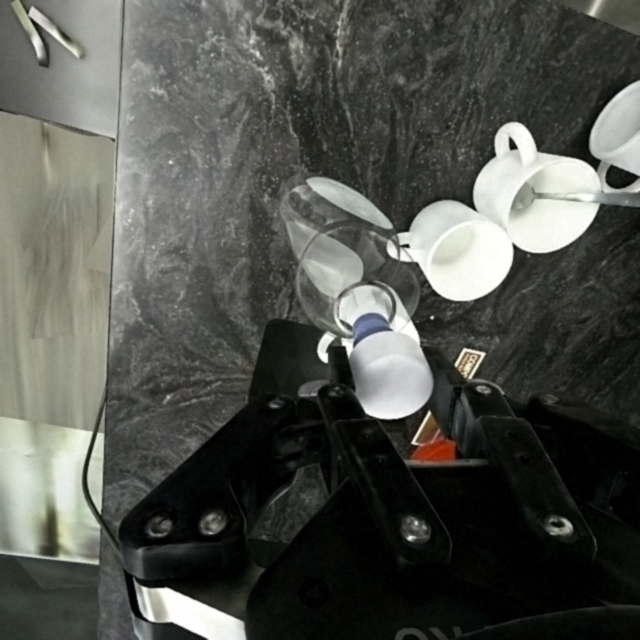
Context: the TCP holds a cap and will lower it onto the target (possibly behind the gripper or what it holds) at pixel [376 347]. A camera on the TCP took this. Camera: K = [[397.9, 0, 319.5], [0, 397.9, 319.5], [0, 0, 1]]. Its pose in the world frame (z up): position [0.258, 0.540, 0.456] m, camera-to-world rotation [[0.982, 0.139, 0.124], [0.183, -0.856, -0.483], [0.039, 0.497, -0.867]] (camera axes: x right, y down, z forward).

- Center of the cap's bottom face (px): (385, 363)
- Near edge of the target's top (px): (370, 327)
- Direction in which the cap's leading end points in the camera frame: [-0.05, -0.49, 0.87]
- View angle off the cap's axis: 38°
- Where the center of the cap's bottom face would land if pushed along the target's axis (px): (381, 351)

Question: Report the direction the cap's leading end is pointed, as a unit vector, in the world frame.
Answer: [-0.01, 0.00, -1.00]

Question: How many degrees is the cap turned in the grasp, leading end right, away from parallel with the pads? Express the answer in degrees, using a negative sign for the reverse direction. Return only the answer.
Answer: -1

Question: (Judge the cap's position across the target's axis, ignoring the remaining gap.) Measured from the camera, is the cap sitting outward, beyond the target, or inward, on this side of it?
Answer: Outward

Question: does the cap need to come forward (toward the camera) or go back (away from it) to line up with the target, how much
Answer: forward, 3.3 mm

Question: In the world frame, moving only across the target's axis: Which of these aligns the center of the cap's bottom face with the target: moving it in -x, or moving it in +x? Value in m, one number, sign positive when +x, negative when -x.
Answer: -0.0030

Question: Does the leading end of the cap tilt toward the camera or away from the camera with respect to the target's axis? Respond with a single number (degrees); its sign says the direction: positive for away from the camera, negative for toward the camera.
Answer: 0

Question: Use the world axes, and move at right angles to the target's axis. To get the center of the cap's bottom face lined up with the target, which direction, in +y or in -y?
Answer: +y

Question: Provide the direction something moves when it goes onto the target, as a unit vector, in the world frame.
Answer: [0.00, 0.00, -1.00]
